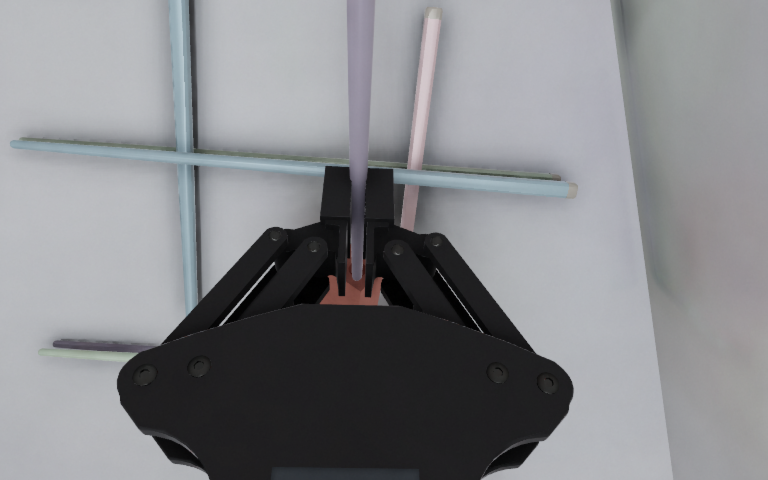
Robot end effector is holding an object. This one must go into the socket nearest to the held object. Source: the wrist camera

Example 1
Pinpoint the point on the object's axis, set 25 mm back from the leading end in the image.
(357,233)
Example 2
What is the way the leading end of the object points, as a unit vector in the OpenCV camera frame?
[-0.05, 0.63, 0.78]
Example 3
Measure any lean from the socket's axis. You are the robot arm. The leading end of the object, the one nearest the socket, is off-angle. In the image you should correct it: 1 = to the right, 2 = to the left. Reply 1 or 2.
2
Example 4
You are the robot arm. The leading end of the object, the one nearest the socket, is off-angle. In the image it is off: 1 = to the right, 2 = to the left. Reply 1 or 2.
1
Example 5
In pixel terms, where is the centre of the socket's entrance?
(357,269)
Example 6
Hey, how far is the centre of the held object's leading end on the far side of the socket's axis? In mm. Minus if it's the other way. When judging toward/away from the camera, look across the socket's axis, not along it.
-5.4
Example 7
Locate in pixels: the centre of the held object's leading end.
(356,278)
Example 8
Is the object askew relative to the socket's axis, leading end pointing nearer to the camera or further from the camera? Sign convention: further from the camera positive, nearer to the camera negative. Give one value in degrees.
0
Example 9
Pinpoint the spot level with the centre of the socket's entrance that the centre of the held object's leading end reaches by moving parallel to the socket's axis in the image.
(356,281)
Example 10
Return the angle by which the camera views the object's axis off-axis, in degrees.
35
